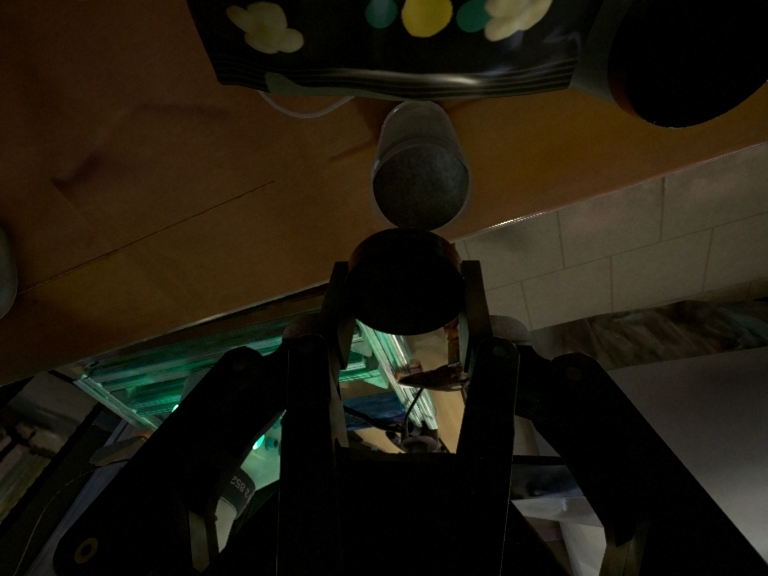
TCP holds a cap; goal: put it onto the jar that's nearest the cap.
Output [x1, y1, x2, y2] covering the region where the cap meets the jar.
[290, 90, 540, 340]
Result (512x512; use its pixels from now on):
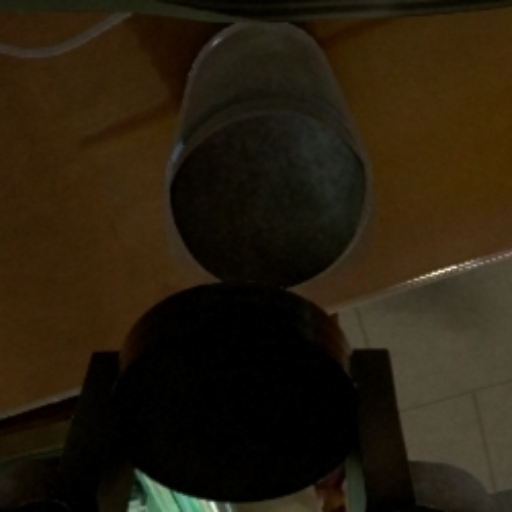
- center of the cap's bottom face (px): (234, 378)
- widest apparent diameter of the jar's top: 191 px
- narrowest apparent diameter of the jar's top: 180 px
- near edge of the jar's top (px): (266, 108)
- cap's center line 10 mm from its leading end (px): (234, 415)
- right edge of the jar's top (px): (363, 202)
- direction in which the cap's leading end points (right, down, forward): [0.05, -0.70, 0.71]
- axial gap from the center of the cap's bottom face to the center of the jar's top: 24 mm
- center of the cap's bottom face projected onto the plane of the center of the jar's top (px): (235, 315)
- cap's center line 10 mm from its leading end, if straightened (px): (234, 410)

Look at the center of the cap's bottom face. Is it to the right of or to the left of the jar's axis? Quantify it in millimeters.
left, 7 mm

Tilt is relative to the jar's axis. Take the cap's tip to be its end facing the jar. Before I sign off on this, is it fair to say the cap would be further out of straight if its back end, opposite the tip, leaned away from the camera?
Yes

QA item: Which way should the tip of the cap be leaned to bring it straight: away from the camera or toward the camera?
The tip should be leaned 7° away from the camera.

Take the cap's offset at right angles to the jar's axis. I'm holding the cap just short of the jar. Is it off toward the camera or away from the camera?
It's off away from the camera.

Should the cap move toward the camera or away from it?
toward
